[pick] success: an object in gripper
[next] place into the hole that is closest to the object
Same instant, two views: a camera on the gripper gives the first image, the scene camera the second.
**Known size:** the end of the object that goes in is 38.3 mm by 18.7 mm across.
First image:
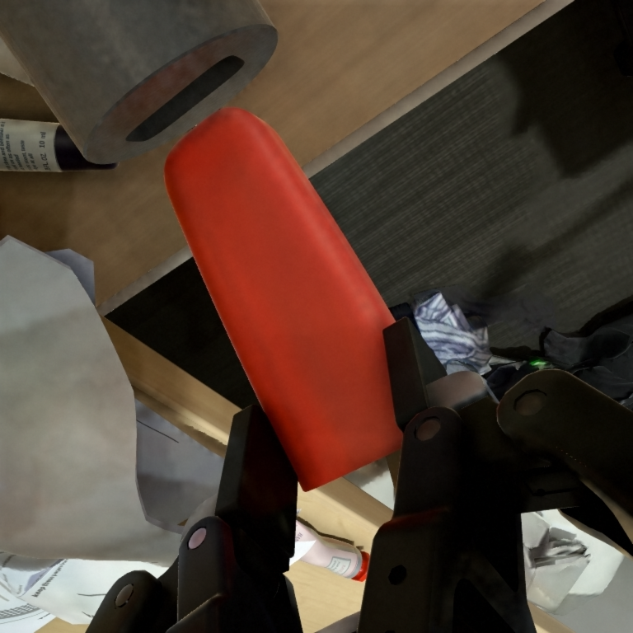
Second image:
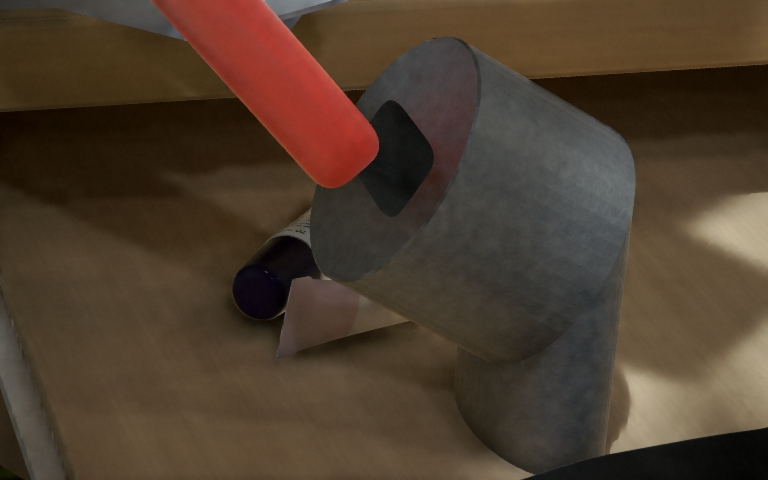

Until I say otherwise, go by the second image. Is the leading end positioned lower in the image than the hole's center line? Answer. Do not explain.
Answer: Yes

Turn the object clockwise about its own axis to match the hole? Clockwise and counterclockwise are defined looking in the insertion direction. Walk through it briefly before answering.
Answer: Across its leading end, its midline runs from [330, 176] to [369, 143]
Matched to the hole, that would run from [329, 176] to [369, 143]
So it's rolled about 2° counterclockwise
So: Yes

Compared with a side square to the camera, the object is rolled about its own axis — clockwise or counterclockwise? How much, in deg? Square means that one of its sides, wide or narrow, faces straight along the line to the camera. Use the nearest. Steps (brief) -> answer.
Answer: Across its leading end, its midline runs from [330, 176] to [369, 143]
Square to the camera, that would run from [330, 177] to [369, 142]
So it's rolled about 2° clockwise
So: 2° clockwise

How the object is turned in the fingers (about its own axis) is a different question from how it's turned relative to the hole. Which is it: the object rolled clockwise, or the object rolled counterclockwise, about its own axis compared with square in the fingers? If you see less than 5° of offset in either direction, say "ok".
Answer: ok

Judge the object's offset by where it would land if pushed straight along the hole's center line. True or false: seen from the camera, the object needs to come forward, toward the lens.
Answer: True

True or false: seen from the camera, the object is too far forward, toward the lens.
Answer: False

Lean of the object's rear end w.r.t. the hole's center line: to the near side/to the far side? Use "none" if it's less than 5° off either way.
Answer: none

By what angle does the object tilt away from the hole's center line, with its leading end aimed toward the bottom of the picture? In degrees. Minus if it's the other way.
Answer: 17

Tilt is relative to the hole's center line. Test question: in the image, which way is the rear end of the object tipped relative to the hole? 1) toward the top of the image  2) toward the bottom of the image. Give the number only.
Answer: 1

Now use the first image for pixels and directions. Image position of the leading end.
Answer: [203, 128]

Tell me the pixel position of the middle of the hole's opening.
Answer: [185, 101]

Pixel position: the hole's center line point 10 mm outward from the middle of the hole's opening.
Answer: [205, 132]

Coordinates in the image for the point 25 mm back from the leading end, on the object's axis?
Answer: [241, 200]

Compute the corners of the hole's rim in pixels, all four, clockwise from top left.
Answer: [117, 141], [228, 52], [249, 62], [149, 141]

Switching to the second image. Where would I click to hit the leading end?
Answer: [349, 160]

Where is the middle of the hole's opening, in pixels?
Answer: [391, 157]

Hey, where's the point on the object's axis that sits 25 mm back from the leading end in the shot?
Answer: [286, 88]

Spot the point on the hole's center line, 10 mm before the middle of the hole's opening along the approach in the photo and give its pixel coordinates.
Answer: [358, 138]

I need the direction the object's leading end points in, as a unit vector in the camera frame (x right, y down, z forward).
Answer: [0.57, 0.64, 0.51]

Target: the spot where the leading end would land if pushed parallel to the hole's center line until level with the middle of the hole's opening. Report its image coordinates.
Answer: [375, 174]

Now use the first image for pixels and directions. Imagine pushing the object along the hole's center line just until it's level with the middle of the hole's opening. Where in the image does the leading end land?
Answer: [188, 106]
